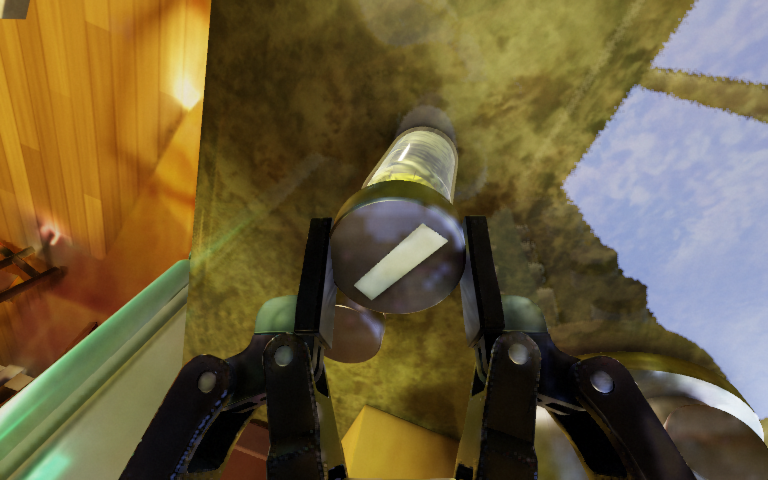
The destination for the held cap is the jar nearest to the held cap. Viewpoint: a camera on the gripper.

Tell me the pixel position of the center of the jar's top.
[400, 219]
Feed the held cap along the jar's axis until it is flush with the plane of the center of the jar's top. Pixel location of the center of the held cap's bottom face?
[407, 207]
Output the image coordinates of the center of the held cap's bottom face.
[397, 241]
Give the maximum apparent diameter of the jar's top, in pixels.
93 px
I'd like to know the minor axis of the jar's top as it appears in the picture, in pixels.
81 px
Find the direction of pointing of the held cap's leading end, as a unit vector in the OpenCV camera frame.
[0.07, -0.51, 0.86]
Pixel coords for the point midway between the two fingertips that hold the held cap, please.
[395, 225]
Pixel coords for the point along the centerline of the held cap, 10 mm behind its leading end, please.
[396, 257]
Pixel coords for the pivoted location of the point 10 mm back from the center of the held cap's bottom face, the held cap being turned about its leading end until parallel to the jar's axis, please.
[393, 256]
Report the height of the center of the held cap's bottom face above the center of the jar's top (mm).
27.8 mm
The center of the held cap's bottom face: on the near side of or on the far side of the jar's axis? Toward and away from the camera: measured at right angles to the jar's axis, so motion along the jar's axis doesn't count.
near side
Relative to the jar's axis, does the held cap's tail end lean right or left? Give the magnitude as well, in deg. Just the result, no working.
right, 6°
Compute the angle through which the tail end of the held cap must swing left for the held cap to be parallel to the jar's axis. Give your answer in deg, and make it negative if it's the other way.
6
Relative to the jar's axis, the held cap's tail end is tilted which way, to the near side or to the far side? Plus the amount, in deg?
near side, 1°
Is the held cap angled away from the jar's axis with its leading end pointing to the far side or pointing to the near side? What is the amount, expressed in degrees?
far side, 1°
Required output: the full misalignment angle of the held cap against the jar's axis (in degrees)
6°
